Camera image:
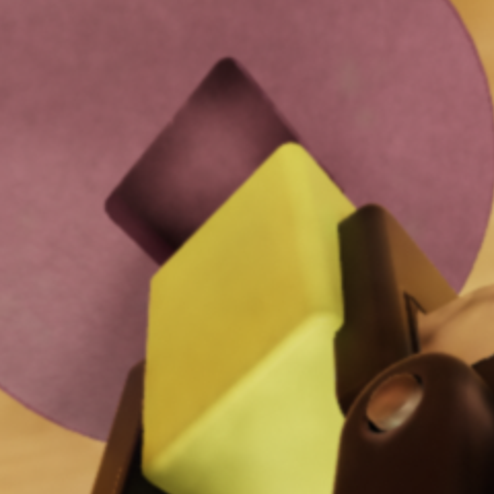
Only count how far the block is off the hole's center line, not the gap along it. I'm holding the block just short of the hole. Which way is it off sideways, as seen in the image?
Right.

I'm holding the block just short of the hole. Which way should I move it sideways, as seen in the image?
Left.

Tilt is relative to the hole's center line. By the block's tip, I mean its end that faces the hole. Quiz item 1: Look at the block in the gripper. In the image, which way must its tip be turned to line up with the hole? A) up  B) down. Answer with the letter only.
B

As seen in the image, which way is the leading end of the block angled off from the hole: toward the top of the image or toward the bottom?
top

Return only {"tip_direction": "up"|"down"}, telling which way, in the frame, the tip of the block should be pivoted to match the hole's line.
{"tip_direction": "down"}

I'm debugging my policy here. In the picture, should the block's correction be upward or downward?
Upward

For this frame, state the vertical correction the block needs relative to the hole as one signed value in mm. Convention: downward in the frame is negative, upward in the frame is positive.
+3.6 mm

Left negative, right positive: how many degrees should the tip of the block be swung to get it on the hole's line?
-10.2°
